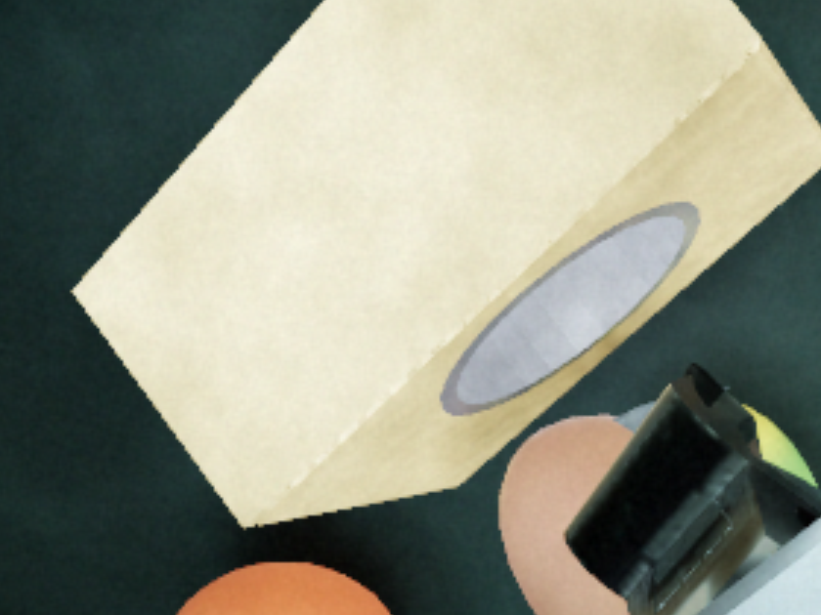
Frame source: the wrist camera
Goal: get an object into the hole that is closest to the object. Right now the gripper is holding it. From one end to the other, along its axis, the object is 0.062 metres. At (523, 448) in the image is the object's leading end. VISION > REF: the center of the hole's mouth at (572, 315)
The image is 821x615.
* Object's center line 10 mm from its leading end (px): (568, 487)
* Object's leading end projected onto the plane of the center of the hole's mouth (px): (487, 400)
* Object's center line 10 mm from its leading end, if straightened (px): (559, 496)
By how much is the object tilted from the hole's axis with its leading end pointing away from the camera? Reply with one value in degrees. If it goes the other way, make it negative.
+3.1
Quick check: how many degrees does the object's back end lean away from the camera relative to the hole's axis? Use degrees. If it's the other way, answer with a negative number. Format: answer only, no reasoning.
-3.1
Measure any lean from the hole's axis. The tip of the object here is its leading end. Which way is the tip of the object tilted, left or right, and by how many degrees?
Left, 11.9 degrees
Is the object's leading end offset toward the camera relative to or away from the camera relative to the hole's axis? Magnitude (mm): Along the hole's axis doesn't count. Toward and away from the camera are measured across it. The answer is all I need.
Away, 10.1 mm
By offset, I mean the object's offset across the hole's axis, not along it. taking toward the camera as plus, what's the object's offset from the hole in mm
-10.1 mm
